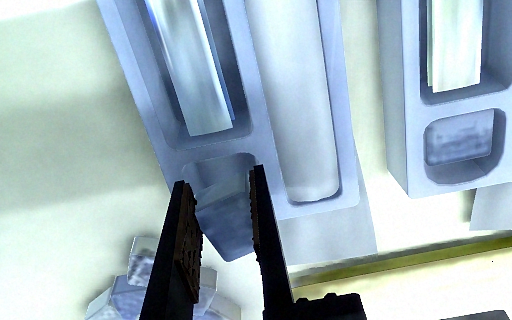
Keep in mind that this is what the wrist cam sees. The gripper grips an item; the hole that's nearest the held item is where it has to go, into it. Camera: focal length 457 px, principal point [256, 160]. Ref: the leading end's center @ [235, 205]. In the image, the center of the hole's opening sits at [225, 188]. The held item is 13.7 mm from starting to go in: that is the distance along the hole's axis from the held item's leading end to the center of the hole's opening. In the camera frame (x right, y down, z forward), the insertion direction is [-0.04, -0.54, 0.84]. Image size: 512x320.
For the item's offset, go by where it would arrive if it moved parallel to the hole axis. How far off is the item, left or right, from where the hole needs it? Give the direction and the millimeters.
5 mm right

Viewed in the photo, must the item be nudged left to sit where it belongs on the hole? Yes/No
Yes

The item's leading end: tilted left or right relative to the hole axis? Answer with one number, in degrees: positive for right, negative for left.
1

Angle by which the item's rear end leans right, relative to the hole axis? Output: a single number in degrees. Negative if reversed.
-1

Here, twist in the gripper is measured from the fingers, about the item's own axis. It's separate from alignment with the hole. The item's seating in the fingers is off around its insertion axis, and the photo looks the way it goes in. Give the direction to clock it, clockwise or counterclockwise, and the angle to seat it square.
clockwise, 16°

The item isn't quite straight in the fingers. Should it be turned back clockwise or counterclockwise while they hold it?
It should be turned back clockwise, 16 degrees.

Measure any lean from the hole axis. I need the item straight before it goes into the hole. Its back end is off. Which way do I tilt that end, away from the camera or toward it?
Away from the camera.
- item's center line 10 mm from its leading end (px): [235, 218]
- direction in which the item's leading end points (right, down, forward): [-0.03, -0.49, 0.87]
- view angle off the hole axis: 36 deg
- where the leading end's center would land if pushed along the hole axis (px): [235, 188]
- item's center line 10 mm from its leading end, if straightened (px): [235, 219]
